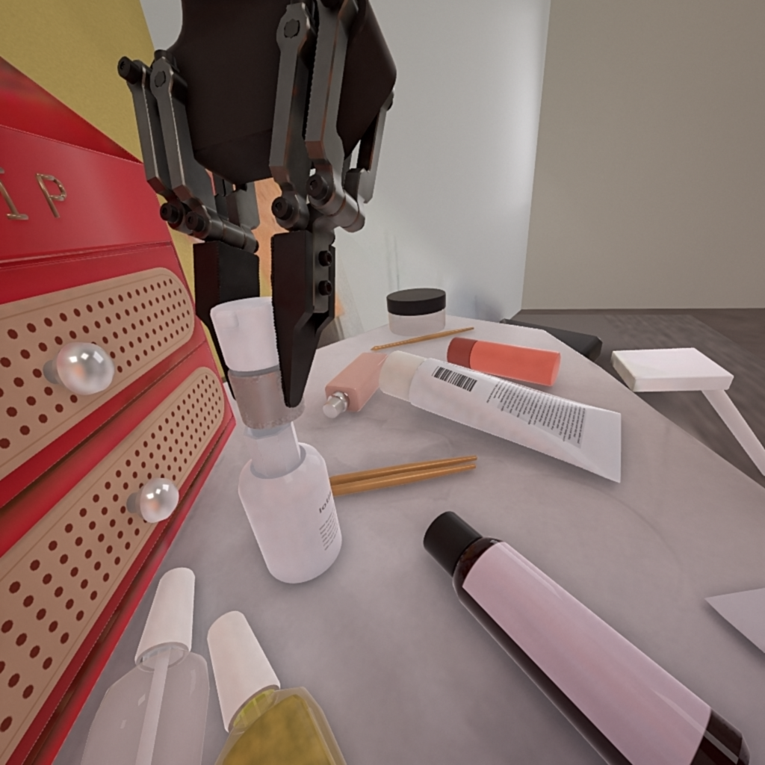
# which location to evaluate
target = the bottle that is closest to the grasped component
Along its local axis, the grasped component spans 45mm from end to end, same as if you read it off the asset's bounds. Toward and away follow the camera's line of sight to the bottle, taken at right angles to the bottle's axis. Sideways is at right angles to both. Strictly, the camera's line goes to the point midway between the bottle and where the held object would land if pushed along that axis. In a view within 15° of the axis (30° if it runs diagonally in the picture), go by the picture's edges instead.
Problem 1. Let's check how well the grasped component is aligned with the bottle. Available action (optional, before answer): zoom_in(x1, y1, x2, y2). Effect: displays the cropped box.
zoom_in(140, 300, 350, 510)
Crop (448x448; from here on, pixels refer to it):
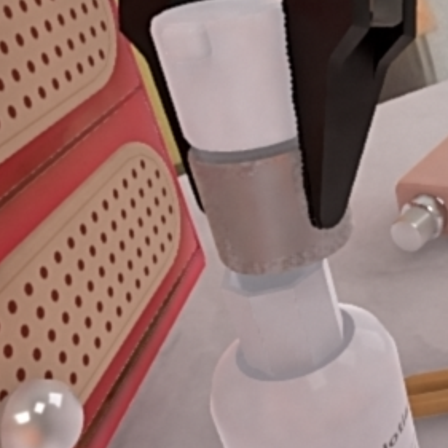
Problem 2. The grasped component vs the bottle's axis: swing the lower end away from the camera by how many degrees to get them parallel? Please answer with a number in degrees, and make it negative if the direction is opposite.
2
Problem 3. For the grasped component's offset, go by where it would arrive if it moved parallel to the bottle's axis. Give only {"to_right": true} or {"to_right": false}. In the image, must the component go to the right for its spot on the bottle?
{"to_right": false}
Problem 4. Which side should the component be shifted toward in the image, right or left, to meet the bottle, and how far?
Left, 4.0 mm
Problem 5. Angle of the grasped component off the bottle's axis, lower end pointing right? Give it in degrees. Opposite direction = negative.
-1
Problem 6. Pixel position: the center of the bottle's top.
(273, 265)
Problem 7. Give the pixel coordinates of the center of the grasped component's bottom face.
(289, 242)
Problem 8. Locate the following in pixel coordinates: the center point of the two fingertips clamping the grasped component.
(271, 224)
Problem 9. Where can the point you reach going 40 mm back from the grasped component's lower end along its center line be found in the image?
(234, 34)
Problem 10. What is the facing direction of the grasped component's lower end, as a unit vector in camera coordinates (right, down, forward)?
[0.10, 0.91, 0.41]
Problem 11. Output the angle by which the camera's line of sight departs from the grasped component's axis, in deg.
64 deg
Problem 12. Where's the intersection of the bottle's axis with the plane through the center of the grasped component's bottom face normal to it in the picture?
(267, 244)
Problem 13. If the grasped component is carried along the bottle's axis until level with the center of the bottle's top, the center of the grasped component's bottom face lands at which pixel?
(295, 263)
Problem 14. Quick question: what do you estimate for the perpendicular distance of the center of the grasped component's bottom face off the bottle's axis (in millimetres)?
4.3 mm
